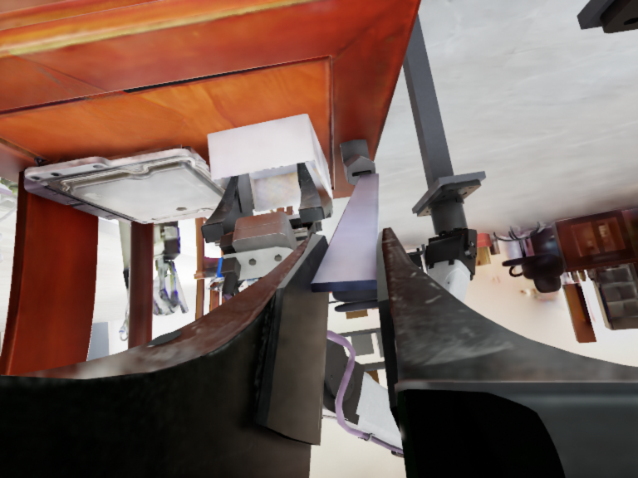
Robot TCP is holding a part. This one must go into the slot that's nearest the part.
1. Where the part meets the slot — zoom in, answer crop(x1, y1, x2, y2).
crop(320, 130, 420, 230)
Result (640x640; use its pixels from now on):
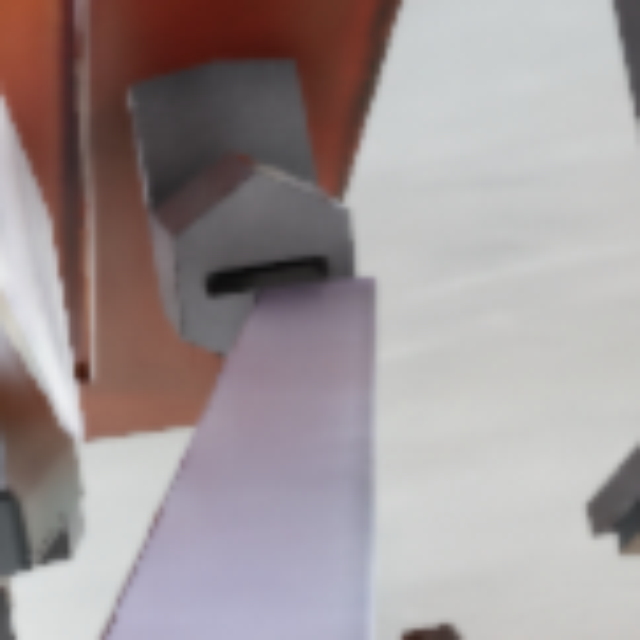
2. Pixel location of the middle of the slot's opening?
[266, 276]
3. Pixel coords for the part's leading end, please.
[317, 291]
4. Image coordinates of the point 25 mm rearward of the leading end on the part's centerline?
[312, 308]
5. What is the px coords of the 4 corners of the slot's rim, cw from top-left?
[203, 273], [327, 254], [330, 279], [206, 298]
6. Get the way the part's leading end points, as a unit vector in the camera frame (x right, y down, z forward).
[0.16, -0.28, 0.95]
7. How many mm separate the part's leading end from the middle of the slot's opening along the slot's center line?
Can't tell exactly when looking along the axis: probably 0 to 11 mm. A look from the side would help.
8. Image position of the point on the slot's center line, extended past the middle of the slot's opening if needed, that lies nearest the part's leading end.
[269, 278]
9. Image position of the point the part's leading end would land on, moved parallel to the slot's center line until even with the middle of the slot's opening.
[314, 289]
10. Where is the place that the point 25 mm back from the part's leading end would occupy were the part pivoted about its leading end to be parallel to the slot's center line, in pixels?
[345, 318]
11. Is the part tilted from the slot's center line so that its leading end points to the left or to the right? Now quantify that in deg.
right, 12°
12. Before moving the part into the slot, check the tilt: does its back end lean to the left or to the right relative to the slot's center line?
left
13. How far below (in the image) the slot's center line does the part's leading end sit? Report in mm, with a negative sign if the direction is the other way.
2.2
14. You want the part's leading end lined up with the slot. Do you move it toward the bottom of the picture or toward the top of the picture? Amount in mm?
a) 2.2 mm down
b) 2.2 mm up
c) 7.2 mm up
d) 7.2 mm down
b
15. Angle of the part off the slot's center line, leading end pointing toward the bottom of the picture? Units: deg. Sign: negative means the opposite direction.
3
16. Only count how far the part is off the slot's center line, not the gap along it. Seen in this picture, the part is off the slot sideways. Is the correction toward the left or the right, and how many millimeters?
Toward the left, 8.2 mm
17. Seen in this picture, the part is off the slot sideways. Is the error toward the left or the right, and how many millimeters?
Toward the right, 8.2 mm
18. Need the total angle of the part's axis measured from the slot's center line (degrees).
12°
